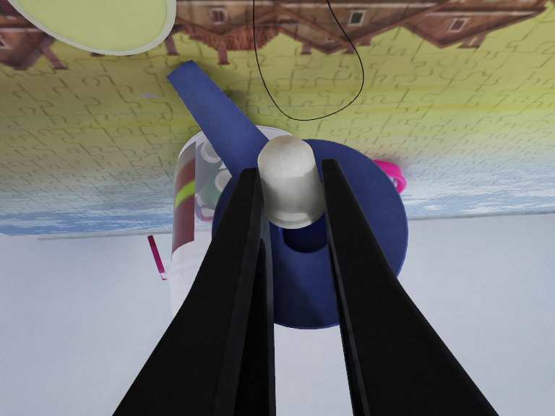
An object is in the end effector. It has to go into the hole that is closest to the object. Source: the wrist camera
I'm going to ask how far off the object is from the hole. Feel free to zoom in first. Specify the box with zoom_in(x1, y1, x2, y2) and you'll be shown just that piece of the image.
zoom_in(180, 130, 370, 320)
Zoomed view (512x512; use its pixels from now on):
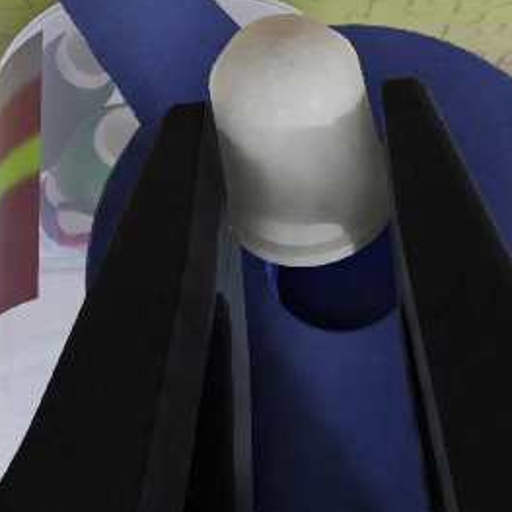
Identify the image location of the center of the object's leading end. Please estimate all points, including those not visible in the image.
(309, 194)
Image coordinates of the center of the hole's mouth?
(340, 257)
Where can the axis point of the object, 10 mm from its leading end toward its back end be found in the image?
(292, 118)
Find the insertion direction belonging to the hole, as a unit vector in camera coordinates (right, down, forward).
[0.13, 0.30, 0.94]
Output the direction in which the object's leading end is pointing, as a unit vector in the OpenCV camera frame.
[0.18, 0.60, 0.78]
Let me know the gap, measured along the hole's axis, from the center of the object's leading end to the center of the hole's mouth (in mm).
23.4
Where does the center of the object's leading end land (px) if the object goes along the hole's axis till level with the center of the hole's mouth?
(326, 260)
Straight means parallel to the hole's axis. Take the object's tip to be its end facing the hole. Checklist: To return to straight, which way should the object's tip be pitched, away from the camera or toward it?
The tip should be pitched 19° away from the camera.
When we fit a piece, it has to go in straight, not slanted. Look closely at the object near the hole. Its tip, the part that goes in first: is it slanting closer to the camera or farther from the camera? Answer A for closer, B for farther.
A
